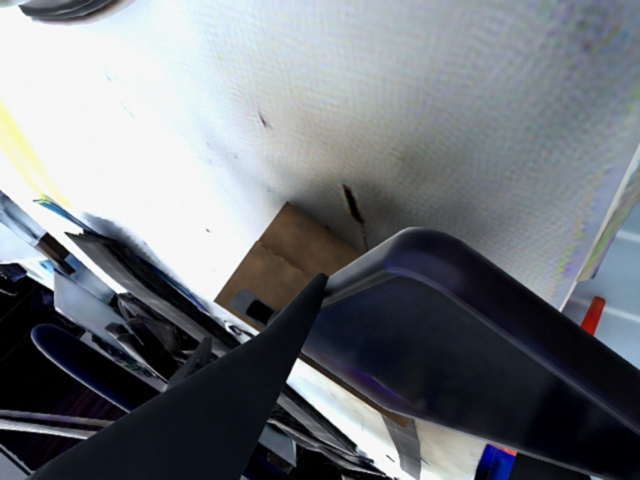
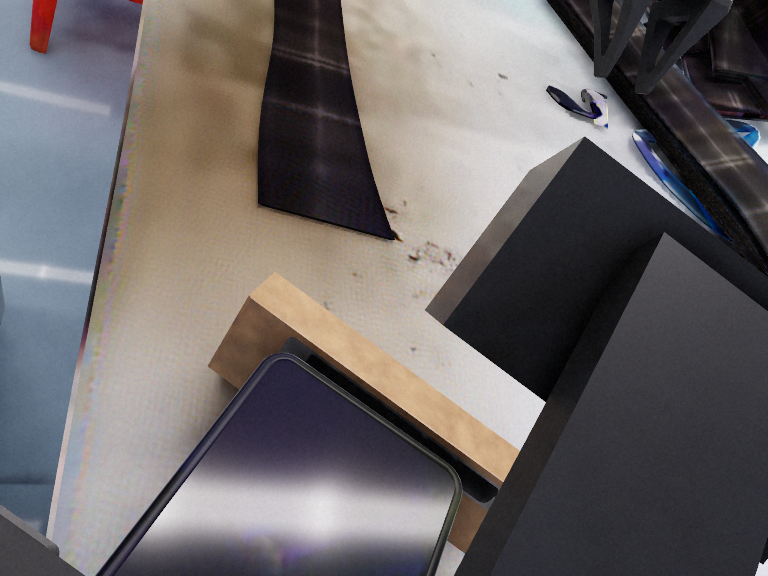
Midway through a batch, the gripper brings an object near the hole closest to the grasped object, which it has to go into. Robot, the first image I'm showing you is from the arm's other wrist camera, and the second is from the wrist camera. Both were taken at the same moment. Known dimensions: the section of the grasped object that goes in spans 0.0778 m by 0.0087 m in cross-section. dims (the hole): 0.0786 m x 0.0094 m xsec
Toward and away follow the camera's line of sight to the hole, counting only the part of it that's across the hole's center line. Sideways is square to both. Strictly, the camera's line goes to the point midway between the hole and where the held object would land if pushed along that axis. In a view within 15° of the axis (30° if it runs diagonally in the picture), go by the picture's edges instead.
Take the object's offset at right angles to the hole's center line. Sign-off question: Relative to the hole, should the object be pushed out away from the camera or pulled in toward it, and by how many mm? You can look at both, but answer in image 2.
Out away from the camera, 2.7 mm
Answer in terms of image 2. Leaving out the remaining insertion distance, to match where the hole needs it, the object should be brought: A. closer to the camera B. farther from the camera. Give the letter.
B
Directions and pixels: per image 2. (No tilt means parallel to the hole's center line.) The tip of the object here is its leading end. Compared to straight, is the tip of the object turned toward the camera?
Yes
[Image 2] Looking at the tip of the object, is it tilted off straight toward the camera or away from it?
Toward
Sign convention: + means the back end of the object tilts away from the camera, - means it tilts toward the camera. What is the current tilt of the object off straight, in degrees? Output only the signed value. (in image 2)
+13
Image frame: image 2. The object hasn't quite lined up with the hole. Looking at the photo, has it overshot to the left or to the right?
It has overshot to the left.
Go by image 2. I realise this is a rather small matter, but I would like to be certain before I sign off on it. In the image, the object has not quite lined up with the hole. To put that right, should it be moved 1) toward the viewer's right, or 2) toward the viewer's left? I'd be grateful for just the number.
1
